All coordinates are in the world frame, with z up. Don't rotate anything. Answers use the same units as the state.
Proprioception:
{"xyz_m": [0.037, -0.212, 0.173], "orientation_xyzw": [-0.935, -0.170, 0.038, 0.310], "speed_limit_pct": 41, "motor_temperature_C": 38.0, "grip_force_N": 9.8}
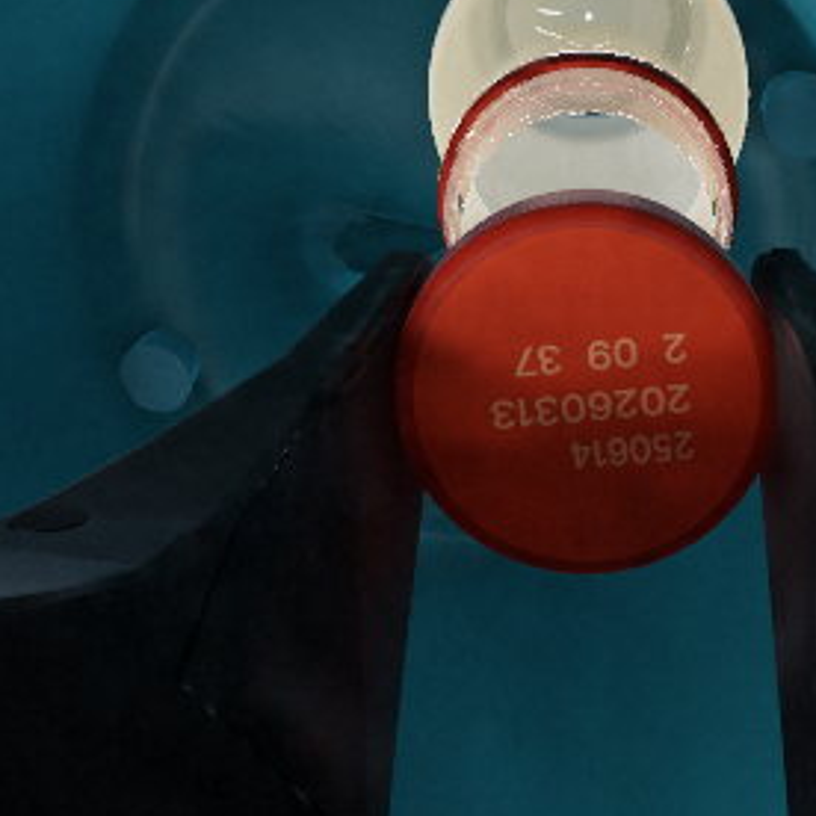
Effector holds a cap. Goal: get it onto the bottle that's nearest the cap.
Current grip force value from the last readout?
9.8 N
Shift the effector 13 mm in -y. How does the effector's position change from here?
[0.000, -0.013, 0.000]
